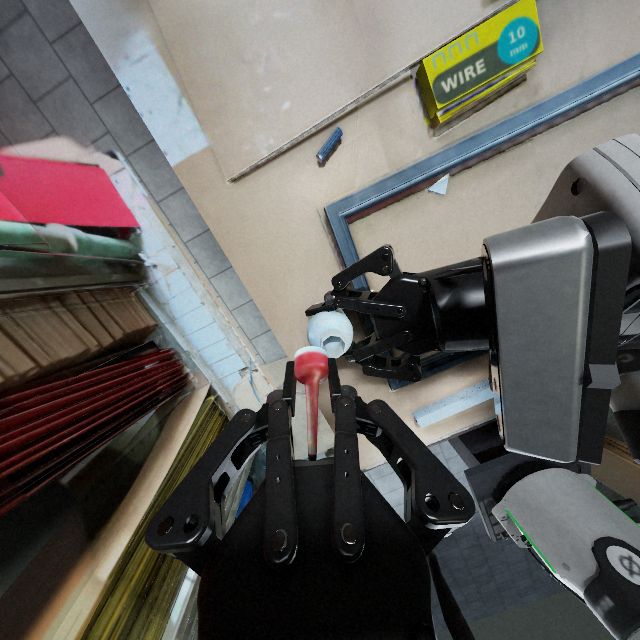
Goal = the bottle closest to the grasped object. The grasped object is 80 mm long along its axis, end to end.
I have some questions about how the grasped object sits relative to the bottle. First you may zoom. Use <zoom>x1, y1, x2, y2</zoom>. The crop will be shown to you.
<zoom>200, 300, 380, 480</zoom>
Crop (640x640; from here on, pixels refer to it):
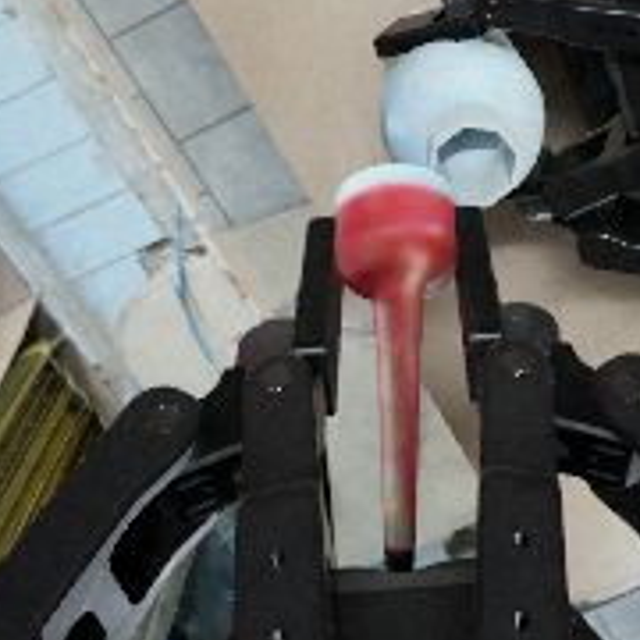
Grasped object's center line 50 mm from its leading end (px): (400, 409)
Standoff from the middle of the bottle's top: 11 mm
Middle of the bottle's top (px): (474, 166)
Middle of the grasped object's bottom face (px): (396, 205)
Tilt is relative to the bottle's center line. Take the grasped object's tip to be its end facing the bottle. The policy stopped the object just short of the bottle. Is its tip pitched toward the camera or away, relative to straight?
Its tip is pitched toward the camera.
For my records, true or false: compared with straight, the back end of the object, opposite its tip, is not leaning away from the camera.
False
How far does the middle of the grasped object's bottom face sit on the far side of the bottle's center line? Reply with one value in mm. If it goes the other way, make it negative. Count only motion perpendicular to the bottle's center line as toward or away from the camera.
+3
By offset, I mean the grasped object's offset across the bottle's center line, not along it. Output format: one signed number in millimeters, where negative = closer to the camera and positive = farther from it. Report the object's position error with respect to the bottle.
3
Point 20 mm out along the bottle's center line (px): (484, 202)
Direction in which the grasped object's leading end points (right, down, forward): [-0.05, -0.64, 0.77]
